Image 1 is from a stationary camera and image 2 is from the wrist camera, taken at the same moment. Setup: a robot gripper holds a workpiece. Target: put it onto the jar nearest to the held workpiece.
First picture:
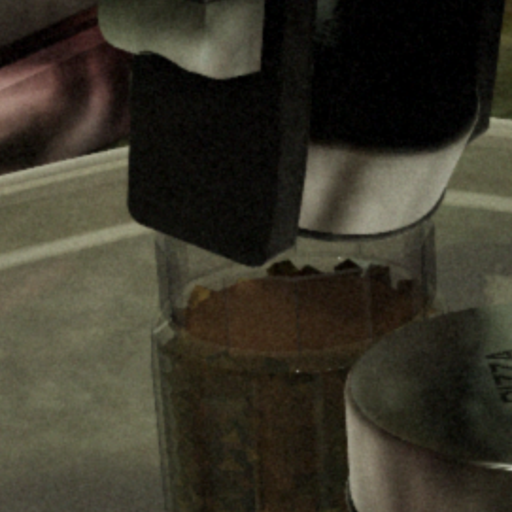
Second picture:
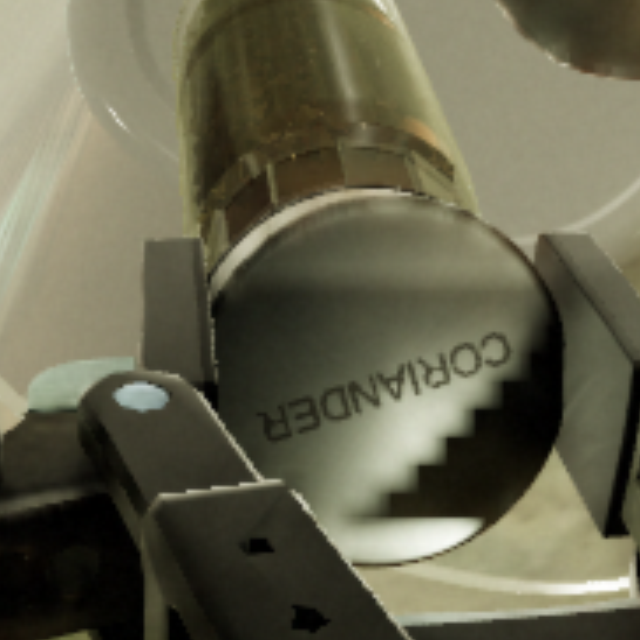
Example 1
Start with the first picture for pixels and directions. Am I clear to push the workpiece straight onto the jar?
Not yet. Swing the workpiece's rear end 23 degrees to the left and 18 degrees away from the viewer, pivoting on its leading end. Then push it straight on.
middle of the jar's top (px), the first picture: (293, 228)
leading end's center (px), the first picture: (287, 134)
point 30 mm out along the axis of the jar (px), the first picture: (279, 13)
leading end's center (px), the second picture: (363, 365)
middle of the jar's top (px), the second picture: (349, 302)
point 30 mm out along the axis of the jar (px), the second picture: (383, 454)
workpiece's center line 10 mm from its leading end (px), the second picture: (378, 379)
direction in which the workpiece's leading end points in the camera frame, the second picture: [-0.02, 0.06, 1.00]
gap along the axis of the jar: 13 mm
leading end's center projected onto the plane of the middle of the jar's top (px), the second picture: (349, 303)
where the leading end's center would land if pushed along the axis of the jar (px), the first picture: (293, 228)
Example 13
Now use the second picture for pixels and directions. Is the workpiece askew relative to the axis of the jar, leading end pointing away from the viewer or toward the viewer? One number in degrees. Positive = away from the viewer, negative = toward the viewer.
+28
